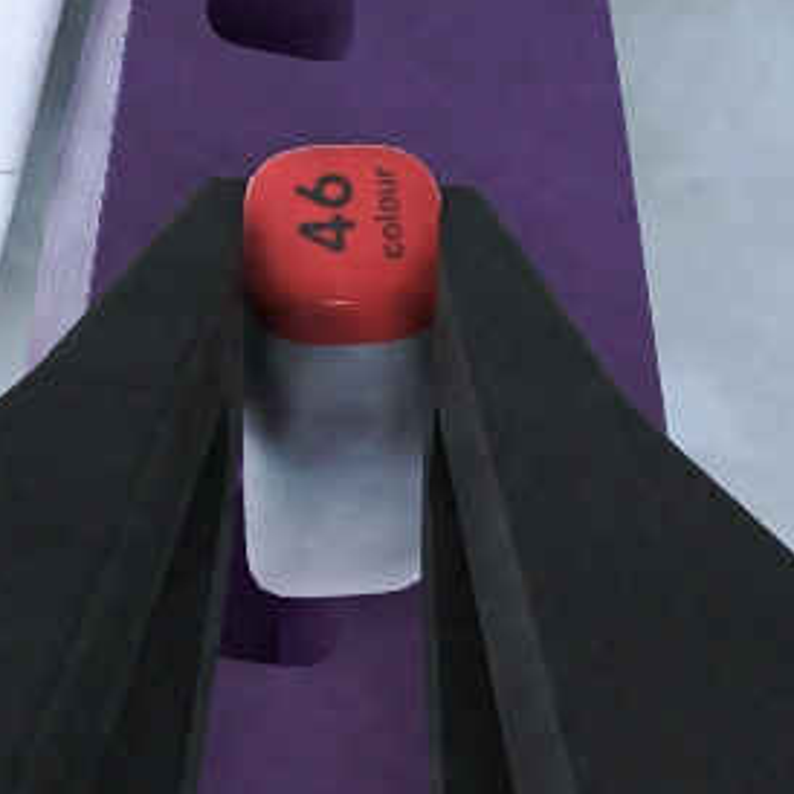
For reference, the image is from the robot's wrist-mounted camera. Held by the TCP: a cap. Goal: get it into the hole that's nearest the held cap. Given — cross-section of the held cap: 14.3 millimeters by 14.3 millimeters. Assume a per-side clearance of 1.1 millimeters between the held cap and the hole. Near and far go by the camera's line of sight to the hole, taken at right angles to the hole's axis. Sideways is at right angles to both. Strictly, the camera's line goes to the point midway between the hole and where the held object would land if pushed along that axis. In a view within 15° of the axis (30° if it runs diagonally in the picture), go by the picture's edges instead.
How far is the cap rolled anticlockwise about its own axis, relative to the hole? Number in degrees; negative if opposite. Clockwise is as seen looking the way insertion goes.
5

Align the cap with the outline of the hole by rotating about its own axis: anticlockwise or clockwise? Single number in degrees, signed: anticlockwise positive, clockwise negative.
-5

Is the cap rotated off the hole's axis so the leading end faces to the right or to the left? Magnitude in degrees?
Right, 14°

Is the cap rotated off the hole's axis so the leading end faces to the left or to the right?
Right

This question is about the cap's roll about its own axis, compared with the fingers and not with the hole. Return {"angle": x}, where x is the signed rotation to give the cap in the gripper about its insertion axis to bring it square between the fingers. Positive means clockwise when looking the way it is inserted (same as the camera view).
{"angle": 6}

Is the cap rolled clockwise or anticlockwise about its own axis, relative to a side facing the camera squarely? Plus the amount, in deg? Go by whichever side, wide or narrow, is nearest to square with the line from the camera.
Anticlockwise, 5°

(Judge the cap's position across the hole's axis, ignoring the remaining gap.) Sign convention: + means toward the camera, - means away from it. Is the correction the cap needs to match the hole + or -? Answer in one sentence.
The correction is +.

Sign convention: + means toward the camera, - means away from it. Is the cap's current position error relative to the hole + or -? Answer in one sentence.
The error is -.
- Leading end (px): (335, 509)
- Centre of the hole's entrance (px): (249, 560)
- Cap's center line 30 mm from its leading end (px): (341, 283)
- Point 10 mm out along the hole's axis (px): (279, 506)
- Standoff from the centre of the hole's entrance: 10 mm
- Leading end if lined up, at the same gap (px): (280, 503)
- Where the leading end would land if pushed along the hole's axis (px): (301, 565)
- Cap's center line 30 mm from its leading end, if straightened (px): (456, 307)
